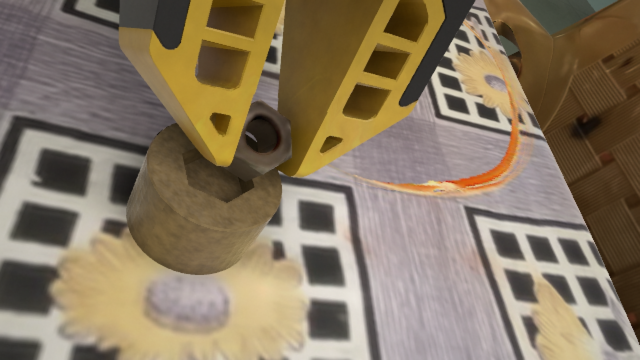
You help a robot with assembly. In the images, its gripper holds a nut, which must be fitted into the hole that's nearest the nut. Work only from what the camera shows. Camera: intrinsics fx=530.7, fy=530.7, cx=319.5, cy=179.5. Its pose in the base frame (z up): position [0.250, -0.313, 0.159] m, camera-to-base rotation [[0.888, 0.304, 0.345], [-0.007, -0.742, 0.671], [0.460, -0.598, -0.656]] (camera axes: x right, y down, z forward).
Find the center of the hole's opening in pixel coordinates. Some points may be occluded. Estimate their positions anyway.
(218, 170)
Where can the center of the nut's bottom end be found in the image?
(243, 146)
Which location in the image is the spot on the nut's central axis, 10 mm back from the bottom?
(258, 138)
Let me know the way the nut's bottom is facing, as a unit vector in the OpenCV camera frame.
[-0.53, 0.17, 0.83]
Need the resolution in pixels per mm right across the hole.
3.6
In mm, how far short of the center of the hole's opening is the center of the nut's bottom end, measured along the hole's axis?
5.1 mm
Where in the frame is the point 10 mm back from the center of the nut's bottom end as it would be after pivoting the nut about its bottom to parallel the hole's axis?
(256, 123)
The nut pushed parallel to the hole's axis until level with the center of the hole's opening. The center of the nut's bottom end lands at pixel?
(236, 157)
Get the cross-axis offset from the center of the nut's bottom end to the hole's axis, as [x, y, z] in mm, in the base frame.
[-4.6, -7.4, 0.0]
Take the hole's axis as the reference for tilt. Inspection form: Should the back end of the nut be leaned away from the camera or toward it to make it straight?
The back end should be leaned 23° away from the camera.
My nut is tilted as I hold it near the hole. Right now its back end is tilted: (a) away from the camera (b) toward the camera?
b
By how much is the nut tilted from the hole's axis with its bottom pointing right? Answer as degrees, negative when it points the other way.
-14
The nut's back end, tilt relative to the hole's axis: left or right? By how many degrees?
Right, 14°
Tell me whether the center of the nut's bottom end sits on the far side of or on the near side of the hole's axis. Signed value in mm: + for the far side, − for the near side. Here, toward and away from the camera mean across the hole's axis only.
8.3
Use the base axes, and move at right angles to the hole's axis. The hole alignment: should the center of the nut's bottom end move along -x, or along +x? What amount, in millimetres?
-x, 4.6 mm
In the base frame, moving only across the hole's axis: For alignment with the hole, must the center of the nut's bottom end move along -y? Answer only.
Yes
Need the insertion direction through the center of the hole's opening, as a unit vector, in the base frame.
[0.00, 0.00, -1.00]
